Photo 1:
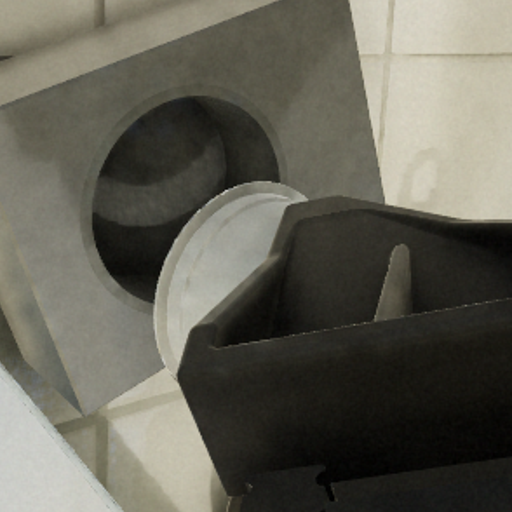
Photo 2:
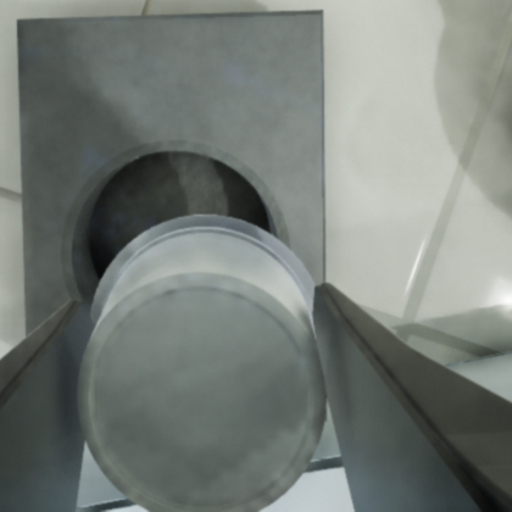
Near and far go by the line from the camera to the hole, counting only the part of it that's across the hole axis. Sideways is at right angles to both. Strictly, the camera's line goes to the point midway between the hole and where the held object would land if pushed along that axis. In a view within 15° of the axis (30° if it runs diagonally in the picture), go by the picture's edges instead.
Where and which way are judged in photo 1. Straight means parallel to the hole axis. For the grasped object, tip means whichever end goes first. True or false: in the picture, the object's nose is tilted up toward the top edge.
False
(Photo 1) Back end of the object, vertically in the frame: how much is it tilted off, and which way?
4°, up
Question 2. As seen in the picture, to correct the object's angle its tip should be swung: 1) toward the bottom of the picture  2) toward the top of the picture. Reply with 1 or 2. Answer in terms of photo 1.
2
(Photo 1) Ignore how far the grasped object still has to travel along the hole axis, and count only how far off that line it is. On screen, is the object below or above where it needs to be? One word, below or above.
below
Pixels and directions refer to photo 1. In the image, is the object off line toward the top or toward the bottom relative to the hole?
Toward the bottom
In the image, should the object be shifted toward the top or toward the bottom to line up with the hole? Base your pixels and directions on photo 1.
Toward the top
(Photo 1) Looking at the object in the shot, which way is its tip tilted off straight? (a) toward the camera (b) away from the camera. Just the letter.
a
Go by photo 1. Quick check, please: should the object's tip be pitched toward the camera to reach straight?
No
